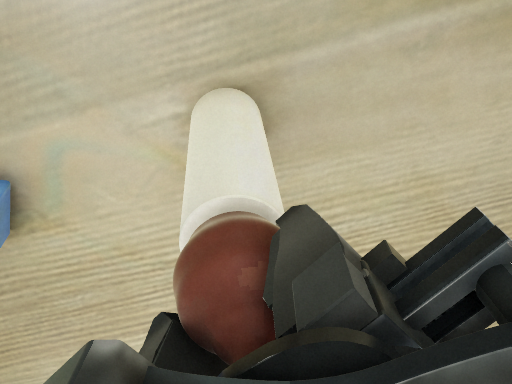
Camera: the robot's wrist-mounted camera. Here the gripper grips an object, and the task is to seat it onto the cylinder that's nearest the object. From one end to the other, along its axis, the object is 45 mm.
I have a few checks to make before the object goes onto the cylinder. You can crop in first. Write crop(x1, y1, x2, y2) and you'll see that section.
crop(120, 130, 340, 350)
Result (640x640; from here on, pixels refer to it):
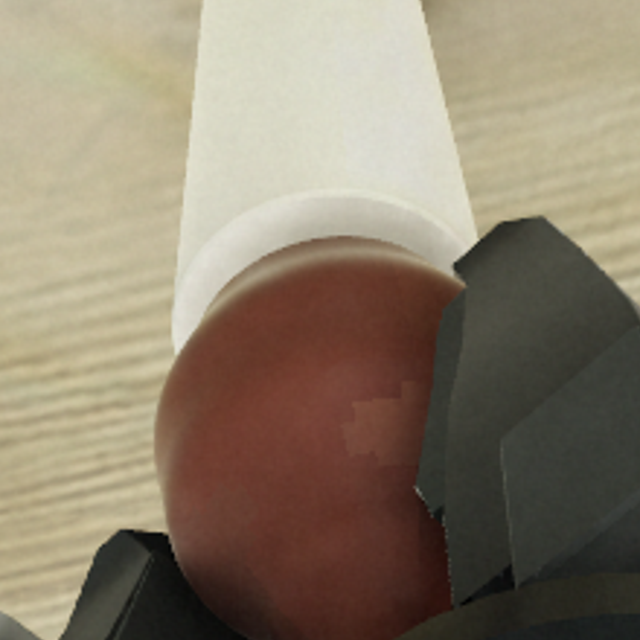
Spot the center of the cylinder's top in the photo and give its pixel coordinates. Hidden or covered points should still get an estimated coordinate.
[334, 334]
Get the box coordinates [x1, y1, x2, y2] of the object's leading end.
[185, 231, 473, 467]
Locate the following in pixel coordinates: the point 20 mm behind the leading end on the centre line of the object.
[367, 509]
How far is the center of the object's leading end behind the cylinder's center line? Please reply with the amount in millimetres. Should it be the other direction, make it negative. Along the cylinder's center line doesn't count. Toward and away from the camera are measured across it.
0
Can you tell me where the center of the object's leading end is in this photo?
[332, 355]
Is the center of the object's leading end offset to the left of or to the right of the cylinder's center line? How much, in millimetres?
0 mm
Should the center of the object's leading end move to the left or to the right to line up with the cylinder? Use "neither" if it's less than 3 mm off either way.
neither
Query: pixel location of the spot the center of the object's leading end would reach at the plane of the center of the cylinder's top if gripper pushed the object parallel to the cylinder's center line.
[331, 339]
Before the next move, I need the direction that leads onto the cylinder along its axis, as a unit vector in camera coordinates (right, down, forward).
[-0.08, -0.49, 0.87]
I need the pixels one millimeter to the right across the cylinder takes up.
11.0
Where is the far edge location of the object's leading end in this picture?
[340, 465]
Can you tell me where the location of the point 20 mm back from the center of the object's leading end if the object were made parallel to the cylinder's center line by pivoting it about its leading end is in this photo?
[343, 509]
